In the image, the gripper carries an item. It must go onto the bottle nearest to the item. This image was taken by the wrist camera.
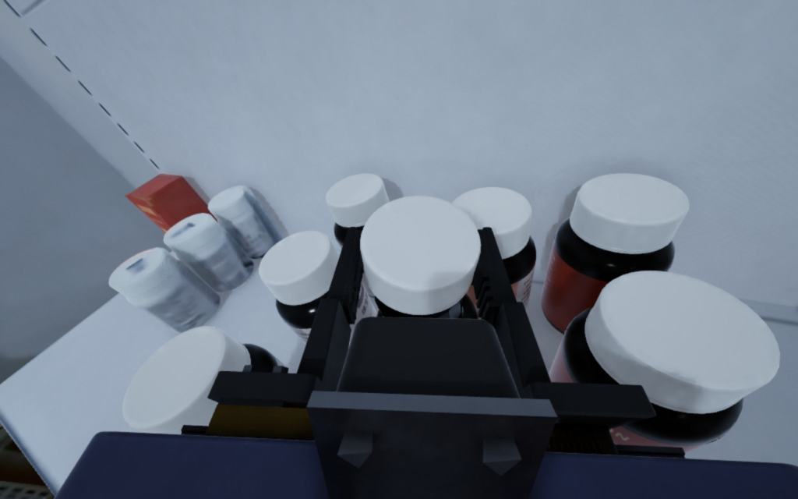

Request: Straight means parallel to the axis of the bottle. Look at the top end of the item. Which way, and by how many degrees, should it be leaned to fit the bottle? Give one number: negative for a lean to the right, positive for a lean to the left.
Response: +9°

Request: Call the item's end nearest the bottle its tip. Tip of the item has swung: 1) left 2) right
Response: 1

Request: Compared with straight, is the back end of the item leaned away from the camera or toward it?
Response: Toward the camera

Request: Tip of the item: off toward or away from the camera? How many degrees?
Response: Away, 12°
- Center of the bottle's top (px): (415, 287)
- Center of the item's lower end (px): (418, 263)
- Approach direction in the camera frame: [0.21, 0.70, 0.68]
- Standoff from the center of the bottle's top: 17.6 mm
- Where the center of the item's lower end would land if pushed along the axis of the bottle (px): (424, 287)
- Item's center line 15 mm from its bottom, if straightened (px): (412, 238)
